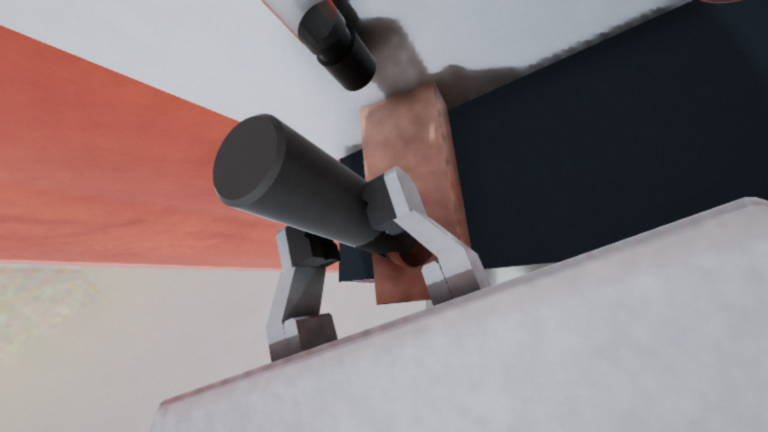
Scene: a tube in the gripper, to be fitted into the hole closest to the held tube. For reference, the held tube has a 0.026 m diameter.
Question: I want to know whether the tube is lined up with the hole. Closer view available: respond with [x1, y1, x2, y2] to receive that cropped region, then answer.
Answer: [260, 100, 500, 340]
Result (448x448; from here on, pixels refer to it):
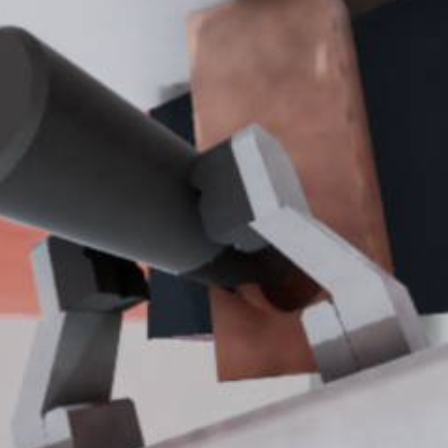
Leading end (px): [251, 247]
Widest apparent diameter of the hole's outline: 107 px
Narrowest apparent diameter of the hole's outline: 99 px
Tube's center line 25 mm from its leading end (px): [204, 224]
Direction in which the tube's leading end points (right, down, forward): [0.46, 0.26, 0.85]
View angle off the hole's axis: 22°
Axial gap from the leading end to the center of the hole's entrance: 1.2 mm
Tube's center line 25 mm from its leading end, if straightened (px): [207, 231]
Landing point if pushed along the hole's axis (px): [252, 247]
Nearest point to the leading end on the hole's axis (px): [277, 257]
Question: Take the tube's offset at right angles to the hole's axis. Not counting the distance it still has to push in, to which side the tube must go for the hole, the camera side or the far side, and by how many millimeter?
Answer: To the camera side, 8.3 mm.
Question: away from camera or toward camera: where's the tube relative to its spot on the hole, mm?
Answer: away from camera, 8.3 mm
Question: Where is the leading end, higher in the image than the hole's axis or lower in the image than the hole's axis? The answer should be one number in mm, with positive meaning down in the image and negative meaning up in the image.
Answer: -0.2
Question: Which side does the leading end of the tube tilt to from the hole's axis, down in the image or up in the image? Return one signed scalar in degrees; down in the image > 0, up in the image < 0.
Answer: 3
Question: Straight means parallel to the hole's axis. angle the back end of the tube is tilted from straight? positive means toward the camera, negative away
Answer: -3°
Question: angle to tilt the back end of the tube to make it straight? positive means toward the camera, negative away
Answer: +3°
